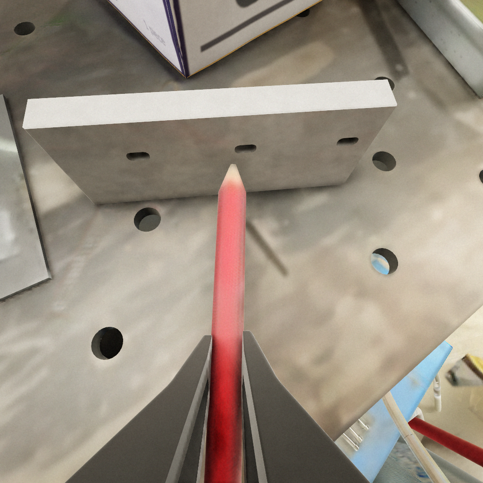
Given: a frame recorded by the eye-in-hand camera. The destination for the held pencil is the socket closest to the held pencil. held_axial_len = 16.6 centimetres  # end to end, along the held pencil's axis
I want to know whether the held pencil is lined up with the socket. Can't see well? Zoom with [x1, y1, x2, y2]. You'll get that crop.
[170, 130, 280, 240]
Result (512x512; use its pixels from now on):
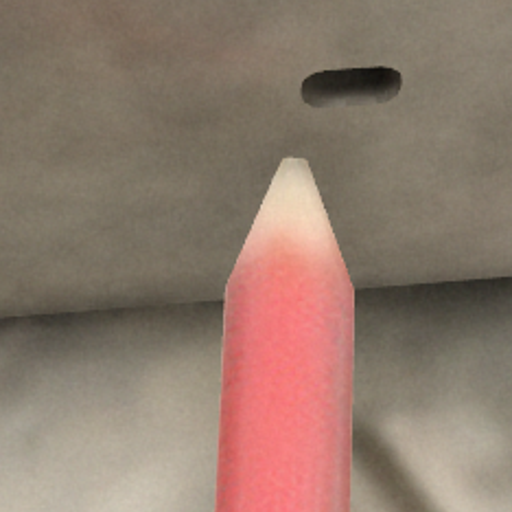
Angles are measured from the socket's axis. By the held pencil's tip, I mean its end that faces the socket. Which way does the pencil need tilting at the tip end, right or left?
Left
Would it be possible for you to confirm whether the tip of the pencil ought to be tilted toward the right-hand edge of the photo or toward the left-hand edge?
It ought to be tilted toward the left-hand edge.
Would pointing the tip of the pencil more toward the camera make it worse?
Yes
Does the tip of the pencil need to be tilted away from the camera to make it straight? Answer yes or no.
yes
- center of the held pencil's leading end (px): x=294, y=161
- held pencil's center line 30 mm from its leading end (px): x=285, y=433
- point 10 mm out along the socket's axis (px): x=362, y=167
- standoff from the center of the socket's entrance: 8.4 mm
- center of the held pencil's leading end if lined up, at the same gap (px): x=360, y=154
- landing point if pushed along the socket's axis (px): x=286, y=94
